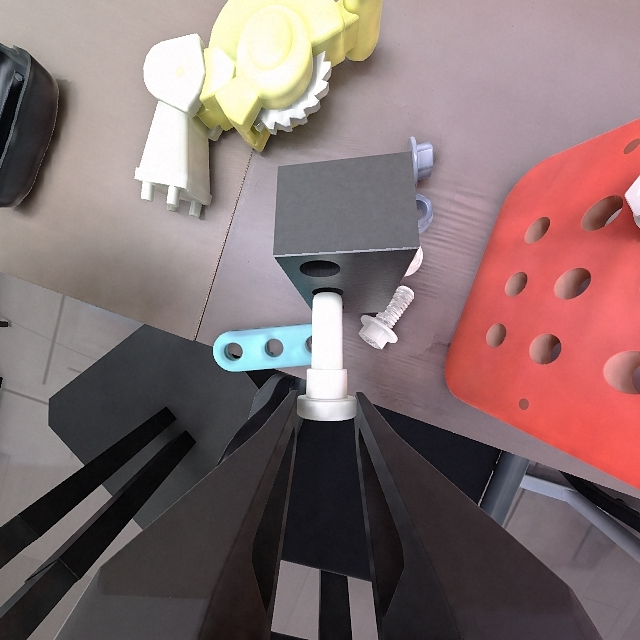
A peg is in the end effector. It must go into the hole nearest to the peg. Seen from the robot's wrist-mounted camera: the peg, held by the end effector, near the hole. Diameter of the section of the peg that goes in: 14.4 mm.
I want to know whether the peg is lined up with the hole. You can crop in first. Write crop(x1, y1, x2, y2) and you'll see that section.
crop(270, 250, 450, 430)
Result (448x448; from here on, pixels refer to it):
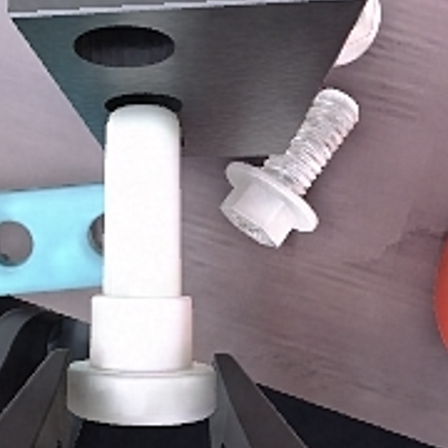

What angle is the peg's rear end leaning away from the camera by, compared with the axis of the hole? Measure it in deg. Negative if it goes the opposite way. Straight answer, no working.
+0.7
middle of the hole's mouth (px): [143, 106]
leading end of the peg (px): [143, 112]
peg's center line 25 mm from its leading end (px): [142, 239]
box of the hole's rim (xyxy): [104, 93, 183, 118]
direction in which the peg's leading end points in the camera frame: [0.01, -0.98, 0.19]
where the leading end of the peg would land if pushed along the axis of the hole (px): [143, 105]
